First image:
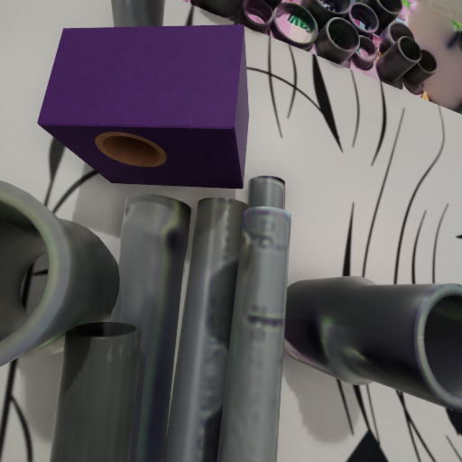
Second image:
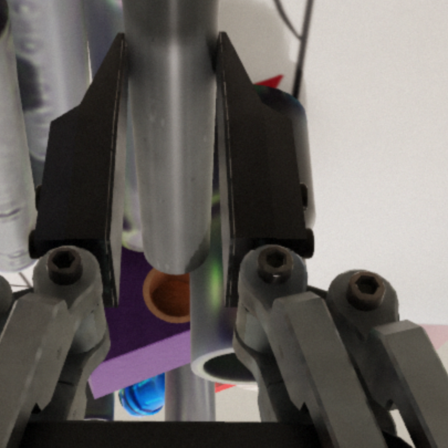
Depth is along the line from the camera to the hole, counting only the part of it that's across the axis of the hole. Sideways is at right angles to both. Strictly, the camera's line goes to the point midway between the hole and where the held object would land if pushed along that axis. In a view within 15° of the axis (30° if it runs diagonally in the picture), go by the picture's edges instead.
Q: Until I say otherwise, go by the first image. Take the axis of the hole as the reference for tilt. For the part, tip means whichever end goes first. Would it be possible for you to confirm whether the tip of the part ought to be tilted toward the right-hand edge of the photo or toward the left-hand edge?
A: It ought to be tilted toward the right-hand edge.

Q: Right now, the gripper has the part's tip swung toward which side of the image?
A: Left

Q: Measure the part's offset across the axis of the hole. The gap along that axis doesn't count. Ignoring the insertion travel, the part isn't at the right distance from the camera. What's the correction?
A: Move it farther from the camera.

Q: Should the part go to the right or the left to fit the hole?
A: It should go to the left.

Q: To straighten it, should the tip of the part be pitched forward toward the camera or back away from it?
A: The tip should be pitched back away from the camera.

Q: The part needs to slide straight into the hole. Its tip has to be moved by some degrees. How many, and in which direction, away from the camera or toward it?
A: 5 degrees, away from the camera.
